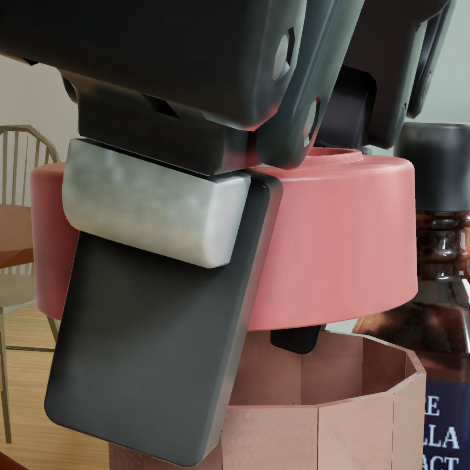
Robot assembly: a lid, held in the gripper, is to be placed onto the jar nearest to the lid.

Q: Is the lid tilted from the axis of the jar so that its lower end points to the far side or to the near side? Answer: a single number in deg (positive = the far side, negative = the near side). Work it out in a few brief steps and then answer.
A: If it were straight, the lid would be seen about 79° from end-on
It's seen about 80° from end-on
Its top leans 80 - 79 = 1° to the far side, so its lower end points to the near side
Answer: -1
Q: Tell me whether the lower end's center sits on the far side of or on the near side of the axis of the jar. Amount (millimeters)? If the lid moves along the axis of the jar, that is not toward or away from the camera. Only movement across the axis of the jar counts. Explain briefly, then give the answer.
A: Lower end at [231, 293], jar at [267, 361]
Gap along the axis ≈ 11.4 mm
Pushed straight on, it lands at [232, 365]
Its miss has a component of 3.9 px to the near side
Scale that way ≈ 1.67 px/mm
Offset = 3.9 / 1.67 = 2.3 mm
Answer: Near side, 2.3 mm
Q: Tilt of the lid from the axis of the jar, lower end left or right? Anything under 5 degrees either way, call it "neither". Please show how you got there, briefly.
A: Lower end at [231, 293]
10 mm back along its center line: [228, 226]
If it were straight, that would be at [231, 226]
The difference has a component of 2.6 px left
At about 6.79 px/mm, that's 2.6 / 6.79 = 0.4 mm
Its top leans asin(0.4 / 10) = 2° that way, so its lower end points right
Answer: neither
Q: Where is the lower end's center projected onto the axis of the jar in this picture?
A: [267, 290]
